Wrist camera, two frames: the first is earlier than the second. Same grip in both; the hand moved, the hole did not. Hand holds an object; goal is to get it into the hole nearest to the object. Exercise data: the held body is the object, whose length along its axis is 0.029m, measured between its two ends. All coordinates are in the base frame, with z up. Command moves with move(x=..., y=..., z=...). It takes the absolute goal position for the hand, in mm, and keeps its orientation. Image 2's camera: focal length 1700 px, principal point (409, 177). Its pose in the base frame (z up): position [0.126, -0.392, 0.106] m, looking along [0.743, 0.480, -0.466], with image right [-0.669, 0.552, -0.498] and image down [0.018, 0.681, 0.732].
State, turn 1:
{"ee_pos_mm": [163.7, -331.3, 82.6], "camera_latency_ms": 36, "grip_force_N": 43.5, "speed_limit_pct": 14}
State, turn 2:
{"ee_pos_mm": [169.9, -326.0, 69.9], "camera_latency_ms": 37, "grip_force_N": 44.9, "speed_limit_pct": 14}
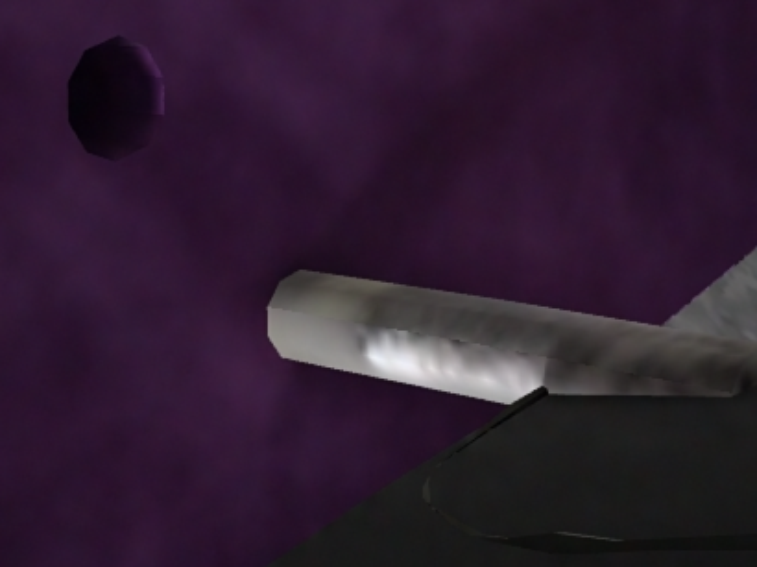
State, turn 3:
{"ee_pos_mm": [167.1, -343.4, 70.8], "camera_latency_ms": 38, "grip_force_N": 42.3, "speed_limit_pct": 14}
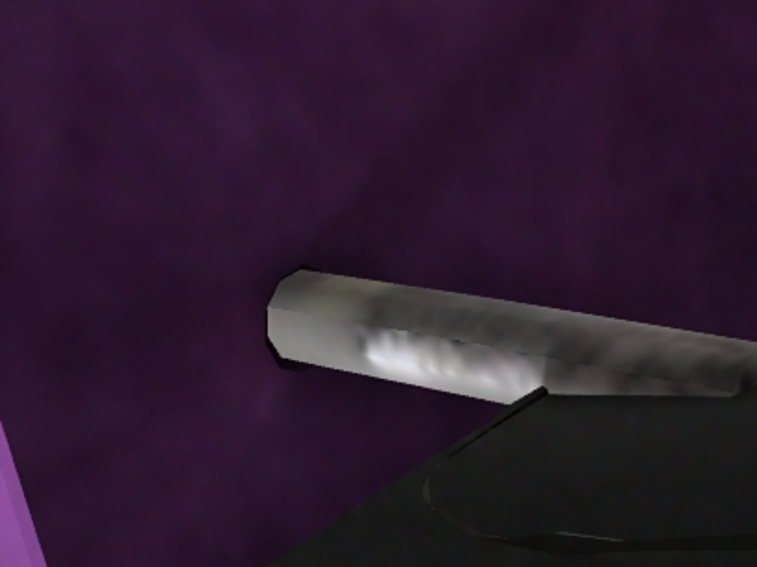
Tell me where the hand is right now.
[167.1, -343.4, 70.8]
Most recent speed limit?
14%
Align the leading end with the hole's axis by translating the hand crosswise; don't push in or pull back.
move(x=167.2, y=-342.8, z=70.6)
